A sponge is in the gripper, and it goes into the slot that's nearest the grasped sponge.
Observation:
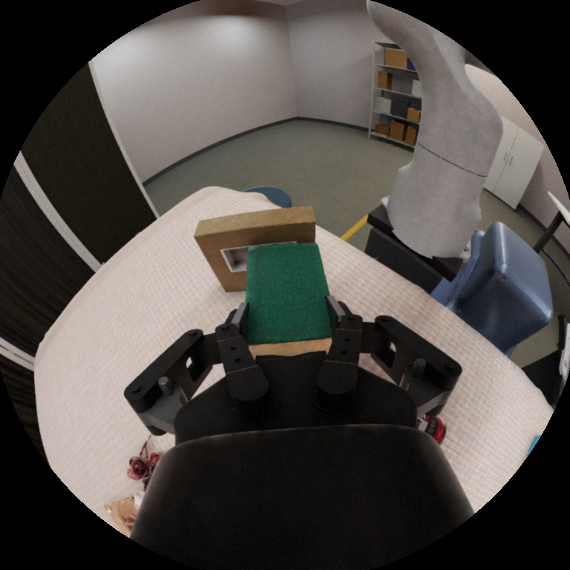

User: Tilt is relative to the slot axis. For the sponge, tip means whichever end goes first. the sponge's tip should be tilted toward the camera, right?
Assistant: yes
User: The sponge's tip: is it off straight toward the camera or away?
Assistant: Away, by 7°.
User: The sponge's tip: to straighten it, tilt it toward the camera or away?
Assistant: Toward, by 7°.
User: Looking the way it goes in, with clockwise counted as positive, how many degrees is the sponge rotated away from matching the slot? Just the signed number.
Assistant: +3
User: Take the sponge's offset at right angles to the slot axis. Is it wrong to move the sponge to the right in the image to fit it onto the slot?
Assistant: Yes
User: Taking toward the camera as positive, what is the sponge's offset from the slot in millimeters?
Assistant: 7.2 mm
